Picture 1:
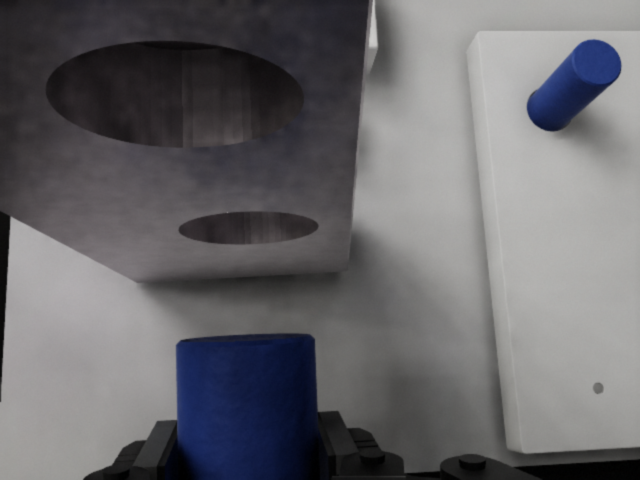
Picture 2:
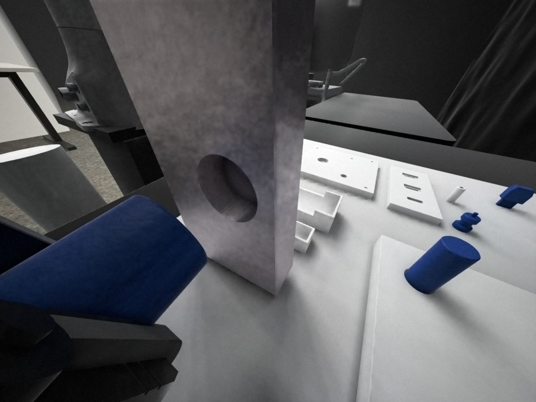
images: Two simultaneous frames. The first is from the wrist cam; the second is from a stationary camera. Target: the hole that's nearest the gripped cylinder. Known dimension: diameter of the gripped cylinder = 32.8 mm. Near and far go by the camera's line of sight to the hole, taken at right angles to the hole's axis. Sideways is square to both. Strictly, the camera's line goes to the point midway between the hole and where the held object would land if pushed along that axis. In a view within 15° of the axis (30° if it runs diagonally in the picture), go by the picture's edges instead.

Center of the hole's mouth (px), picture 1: (249, 229)
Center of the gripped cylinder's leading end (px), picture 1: (245, 337)
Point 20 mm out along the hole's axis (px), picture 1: (251, 311)
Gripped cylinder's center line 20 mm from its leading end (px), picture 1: (248, 423)
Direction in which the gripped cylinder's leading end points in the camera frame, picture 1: [-0.04, -1.00, 0.09]
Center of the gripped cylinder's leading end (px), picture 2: (173, 231)
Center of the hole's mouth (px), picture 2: (225, 191)
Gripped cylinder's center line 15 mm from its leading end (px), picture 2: (130, 267)
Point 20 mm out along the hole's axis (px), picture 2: (188, 217)
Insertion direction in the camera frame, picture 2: [0.50, -0.51, 0.70]
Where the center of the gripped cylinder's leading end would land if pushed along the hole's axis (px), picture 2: (223, 195)
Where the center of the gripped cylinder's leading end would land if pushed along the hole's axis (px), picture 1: (242, 232)
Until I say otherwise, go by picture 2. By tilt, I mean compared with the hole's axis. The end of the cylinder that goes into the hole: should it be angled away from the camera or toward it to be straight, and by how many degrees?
Away from the camera, 5°
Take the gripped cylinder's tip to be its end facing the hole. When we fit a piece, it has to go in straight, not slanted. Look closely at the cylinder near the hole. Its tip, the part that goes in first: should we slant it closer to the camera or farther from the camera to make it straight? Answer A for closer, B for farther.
B
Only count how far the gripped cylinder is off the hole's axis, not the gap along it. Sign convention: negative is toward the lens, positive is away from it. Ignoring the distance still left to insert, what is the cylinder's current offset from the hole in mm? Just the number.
3
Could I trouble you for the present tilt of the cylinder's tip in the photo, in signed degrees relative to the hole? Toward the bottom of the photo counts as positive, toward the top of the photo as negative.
-5°
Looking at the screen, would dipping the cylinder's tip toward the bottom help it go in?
Yes
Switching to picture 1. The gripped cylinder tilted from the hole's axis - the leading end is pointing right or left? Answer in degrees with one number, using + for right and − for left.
0
